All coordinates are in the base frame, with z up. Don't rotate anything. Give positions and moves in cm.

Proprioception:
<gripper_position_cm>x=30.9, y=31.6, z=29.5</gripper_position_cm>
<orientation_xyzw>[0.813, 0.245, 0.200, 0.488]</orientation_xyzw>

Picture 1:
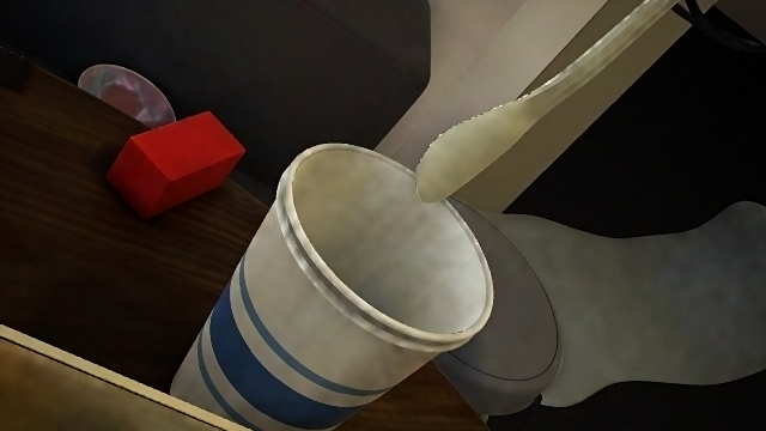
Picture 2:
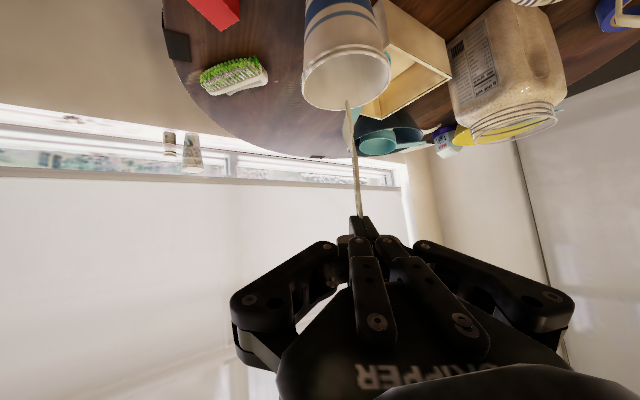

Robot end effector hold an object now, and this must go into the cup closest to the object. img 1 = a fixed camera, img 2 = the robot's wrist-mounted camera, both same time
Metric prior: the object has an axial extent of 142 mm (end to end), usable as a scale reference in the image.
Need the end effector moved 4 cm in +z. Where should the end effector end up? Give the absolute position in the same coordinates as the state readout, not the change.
x=30.9, y=31.6, z=33.5
